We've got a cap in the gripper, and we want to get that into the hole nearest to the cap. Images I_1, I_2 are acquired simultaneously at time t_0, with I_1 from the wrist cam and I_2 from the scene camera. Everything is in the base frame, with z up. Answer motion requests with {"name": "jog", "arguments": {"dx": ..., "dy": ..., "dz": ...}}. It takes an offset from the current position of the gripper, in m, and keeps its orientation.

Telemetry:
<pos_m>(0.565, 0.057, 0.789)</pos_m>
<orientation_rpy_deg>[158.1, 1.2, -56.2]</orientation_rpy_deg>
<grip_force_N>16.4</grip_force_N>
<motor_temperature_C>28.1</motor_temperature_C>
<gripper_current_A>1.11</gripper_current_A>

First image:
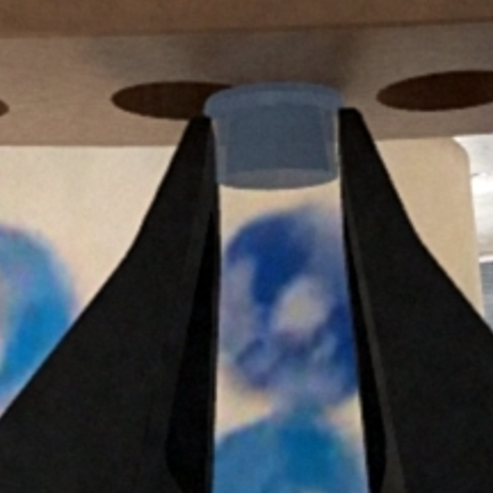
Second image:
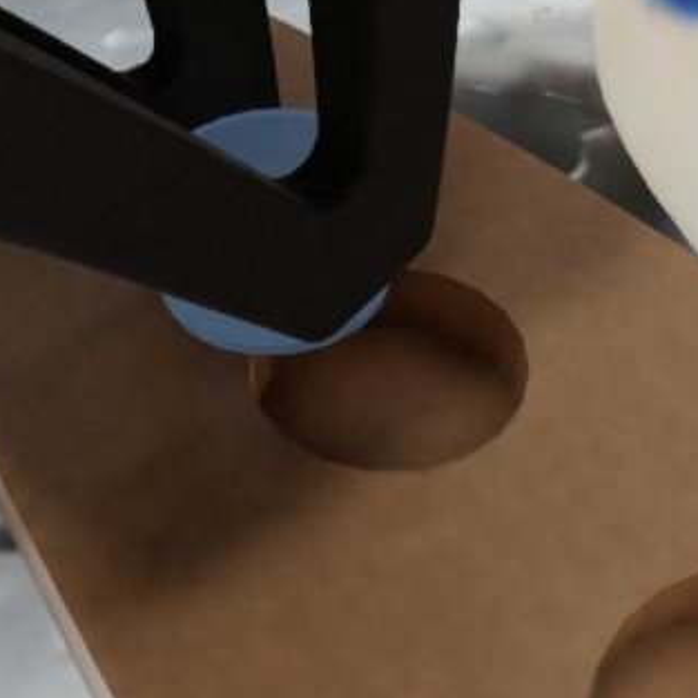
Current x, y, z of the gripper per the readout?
(0.565, 0.057, 0.789)
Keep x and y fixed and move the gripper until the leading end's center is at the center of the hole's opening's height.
{"name": "jog", "arguments": {"dx": 0.000, "dy": 0.000, "dz": -0.001}}
